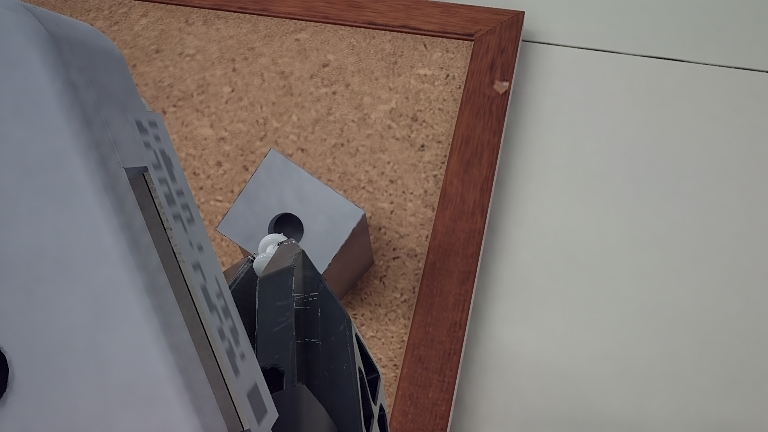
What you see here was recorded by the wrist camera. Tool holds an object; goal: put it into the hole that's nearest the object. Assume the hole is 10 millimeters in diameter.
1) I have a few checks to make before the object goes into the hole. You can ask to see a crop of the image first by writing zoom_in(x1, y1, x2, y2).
zoom_in(240, 190, 340, 290)
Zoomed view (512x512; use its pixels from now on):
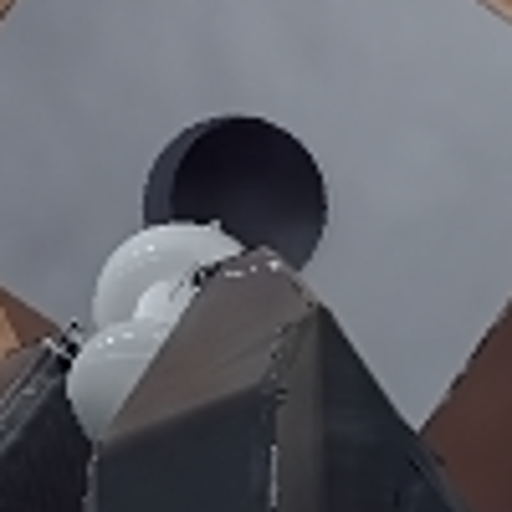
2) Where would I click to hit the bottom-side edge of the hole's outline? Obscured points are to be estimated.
(235, 298)
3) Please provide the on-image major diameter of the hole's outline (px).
185 px
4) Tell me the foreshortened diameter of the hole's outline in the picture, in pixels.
182 px
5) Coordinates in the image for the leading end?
(217, 220)
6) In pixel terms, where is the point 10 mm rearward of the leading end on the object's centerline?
(188, 292)
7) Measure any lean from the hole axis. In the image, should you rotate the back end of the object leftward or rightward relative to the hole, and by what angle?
Rightward, 2°
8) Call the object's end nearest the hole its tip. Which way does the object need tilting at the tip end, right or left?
Left
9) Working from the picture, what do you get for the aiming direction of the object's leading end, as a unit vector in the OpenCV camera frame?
[0.01, -0.31, 0.95]
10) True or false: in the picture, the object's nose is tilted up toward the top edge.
True
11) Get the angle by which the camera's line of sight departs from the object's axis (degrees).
21°
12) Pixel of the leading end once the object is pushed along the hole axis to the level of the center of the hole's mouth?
(265, 206)
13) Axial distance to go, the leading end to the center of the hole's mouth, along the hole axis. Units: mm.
Hard to tell from nearly end-on: probably 10 to 34 mm. A look from the side would help.
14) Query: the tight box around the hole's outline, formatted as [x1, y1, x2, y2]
[143, 114, 326, 298]
